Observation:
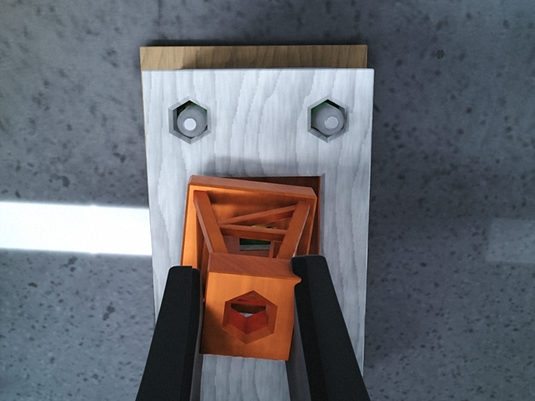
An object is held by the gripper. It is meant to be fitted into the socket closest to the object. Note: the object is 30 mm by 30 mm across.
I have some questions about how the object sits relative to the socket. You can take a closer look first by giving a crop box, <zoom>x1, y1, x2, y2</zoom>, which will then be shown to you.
<zoom>100, 70, 400, 370</zoom>
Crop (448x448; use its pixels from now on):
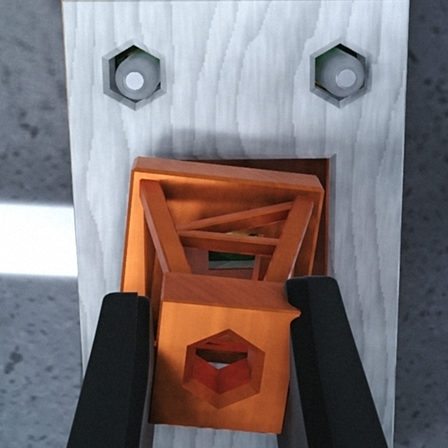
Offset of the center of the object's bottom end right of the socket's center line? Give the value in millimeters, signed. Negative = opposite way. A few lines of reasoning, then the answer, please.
Leading end at (216, 250), socket at (239, 248)
Gap along the axis ≈ 4.5 mm
Pushed straight in, it lands at (216, 242)
Its miss has a component of 22.6 px left
Scale that way ≈ 5.8 px/mm
Offset = 22.6 / 5.8 = 3.9 mm
So: -3.9
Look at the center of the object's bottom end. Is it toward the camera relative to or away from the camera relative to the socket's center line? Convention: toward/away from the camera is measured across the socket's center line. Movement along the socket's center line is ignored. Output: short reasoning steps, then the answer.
Leading end at (216, 250), socket at (239, 248)
Gap along the axis ≈ 4.5 mm
Pushed straight in, it lands at (216, 242)
Its miss has a component of 6.7 px toward the camera
Scale that way ≈ 5.56 px/mm
Offset = 6.7 / 5.56 = 1.2 mm
So: Toward
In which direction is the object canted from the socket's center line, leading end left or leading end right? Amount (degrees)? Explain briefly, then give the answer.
Leading end at (216, 250)
30 mm back along its center line: (221, 329)
If it were straight, that would be at (217, 317)
The difference has a component of 3.4 px right
At about 7.48 px/mm, that's 3.4 / 7.48 = 0.5 mm
Its rear end leans asin(0.5 / 30) = 1° that way, so its leading end points left
So: 1° left
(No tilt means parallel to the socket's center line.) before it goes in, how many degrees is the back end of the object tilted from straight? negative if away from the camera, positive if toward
-3°
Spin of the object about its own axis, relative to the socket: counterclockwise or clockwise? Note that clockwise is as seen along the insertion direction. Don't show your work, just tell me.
Clockwise
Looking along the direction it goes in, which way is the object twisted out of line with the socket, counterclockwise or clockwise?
It's twisted 7° clockwise out of line.
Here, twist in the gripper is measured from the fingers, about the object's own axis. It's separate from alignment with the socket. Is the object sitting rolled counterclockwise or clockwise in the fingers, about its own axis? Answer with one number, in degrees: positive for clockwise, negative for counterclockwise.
+7
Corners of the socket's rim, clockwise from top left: (143, 158), (333, 156), (330, 332), (149, 336)
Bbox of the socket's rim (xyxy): [143, 156, 333, 336]
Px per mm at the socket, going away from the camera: 5.5
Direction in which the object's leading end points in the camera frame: [-0.06, -0.29, 0.95]
